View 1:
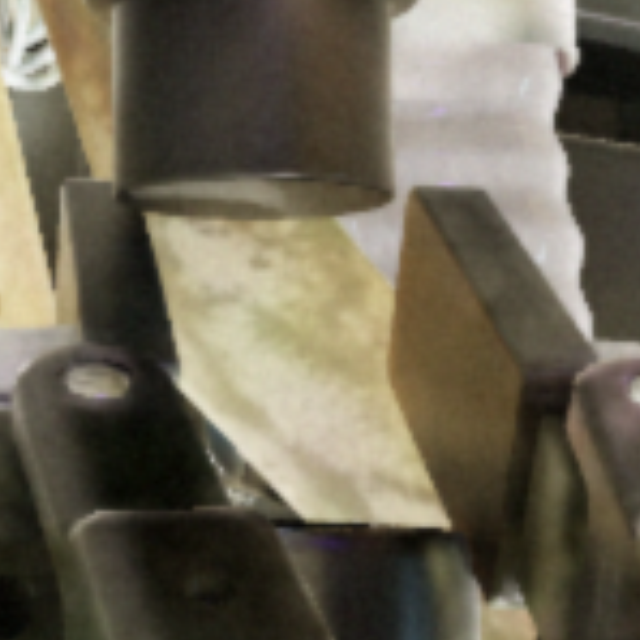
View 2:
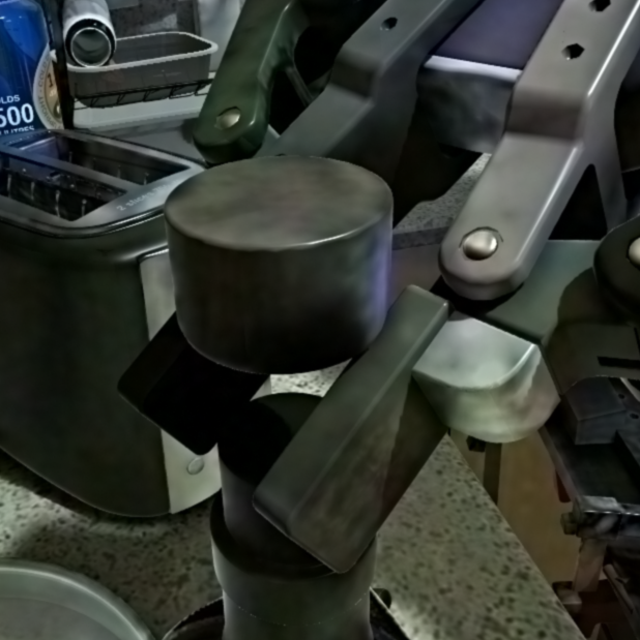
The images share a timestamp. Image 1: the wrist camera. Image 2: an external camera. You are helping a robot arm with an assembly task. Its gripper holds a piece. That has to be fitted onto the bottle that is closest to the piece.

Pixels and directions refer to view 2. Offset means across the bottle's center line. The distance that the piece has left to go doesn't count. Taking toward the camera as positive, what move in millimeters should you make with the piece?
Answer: -5.5 mm
